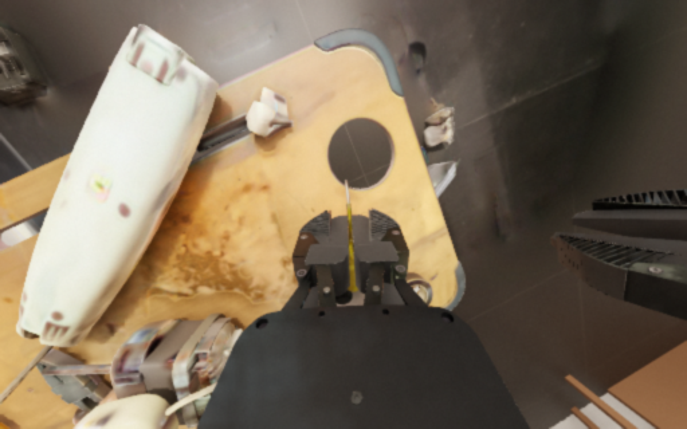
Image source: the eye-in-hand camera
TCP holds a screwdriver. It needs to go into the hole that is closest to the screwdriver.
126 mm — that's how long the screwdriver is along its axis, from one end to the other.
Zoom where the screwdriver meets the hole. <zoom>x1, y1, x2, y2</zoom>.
<zoom>280, 200, 420, 340</zoom>
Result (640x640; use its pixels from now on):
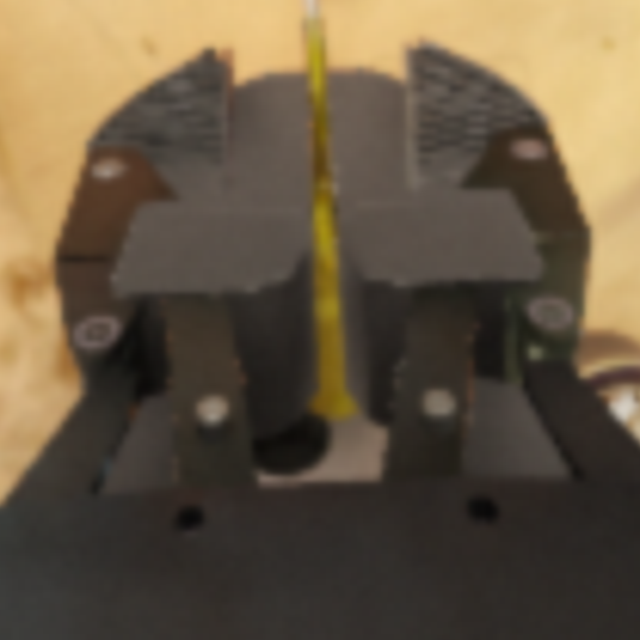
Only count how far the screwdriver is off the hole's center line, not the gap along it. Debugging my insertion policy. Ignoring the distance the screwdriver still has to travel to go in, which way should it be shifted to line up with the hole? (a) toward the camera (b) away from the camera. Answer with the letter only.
a
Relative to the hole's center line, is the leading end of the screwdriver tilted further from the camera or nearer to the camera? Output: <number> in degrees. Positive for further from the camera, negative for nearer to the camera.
-7
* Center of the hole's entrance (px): [286, 436]
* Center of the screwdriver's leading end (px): [336, 395]
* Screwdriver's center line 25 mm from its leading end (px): [332, 317]
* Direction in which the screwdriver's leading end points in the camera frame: [0.07, 0.91, 0.41]
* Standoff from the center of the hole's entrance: 2.2 mm
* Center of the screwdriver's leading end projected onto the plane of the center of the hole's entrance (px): [337, 400]
